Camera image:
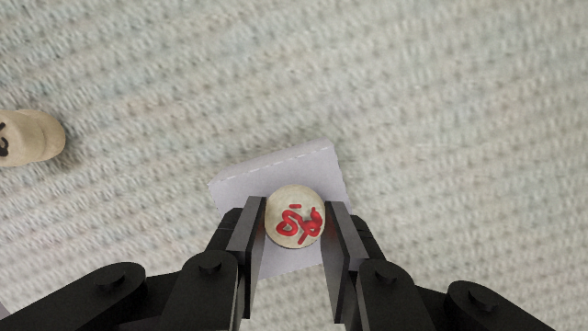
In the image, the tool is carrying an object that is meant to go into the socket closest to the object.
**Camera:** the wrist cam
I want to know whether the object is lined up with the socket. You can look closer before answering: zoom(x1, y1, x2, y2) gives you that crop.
zoom(220, 130, 360, 270)
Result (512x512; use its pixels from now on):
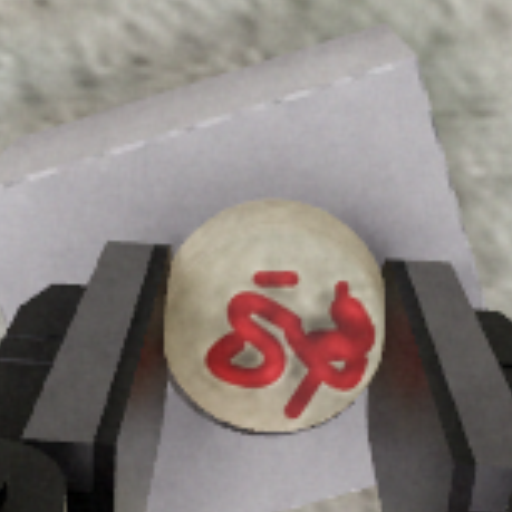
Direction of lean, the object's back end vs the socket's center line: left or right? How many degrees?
0.1° right
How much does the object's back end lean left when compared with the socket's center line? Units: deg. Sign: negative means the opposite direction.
-0.1
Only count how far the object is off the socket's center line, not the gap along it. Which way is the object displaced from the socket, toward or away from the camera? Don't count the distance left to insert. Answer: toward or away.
toward
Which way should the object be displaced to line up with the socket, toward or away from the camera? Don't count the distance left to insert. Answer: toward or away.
away
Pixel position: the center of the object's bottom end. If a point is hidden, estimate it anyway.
(273, 293)
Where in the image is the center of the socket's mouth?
(269, 334)
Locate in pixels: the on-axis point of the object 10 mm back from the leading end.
(273, 332)
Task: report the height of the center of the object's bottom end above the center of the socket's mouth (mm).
2
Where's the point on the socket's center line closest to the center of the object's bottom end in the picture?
(269, 340)
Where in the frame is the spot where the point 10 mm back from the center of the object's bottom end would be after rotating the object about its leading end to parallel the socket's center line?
(273, 332)
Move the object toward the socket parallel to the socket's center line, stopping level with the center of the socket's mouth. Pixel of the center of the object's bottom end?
(273, 287)
